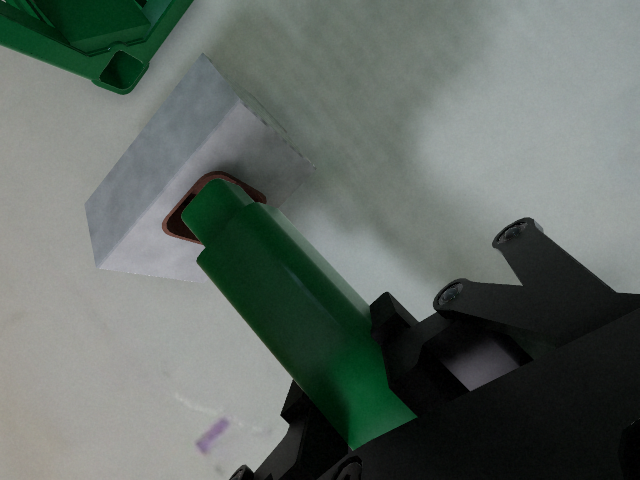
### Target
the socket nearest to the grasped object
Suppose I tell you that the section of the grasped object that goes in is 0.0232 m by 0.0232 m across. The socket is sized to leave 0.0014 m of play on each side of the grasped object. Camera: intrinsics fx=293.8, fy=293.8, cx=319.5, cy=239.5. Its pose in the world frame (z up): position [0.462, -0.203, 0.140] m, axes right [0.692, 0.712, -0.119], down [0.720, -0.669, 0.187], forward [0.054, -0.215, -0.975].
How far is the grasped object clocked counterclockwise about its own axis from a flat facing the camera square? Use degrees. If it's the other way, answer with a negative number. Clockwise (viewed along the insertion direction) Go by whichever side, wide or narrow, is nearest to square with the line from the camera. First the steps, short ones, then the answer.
Across its leading end, its midline runs from (193, 220) to (229, 180)
Square to the camera, that would run from (188, 218) to (233, 183)
So it's rolled about 20° counterclockwise
So: 20
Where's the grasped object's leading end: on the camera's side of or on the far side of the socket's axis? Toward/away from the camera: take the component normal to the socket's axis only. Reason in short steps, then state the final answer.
Leading end at (211, 200), socket at (218, 213)
Gap along the axis ≈ 5.2 mm
Pushed straight in, it lands at (205, 189)
Its miss has a component of 27.1 px towards the camera
Scale that way ≈ 2.34 px/mm
Offset = 27.1 / 2.34 = 11.6 mm
So: Camera's side
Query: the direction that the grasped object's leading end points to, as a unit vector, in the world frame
[-0.97, -0.05, -0.23]
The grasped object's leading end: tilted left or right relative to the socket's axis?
Left
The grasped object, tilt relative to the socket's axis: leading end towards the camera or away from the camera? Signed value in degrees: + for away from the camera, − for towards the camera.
-16
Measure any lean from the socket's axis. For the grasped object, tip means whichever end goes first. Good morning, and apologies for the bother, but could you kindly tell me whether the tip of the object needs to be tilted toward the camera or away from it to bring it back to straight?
Away
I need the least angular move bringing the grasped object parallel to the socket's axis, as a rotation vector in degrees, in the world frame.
[1, -20, -2]
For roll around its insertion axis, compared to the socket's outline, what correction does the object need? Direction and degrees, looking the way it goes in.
Counterclockwise 3°
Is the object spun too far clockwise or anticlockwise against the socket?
clockwise
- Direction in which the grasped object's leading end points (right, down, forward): [-0.68, -0.71, 0.18]
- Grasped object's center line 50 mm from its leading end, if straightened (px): (291, 354)
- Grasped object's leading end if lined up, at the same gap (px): (224, 224)
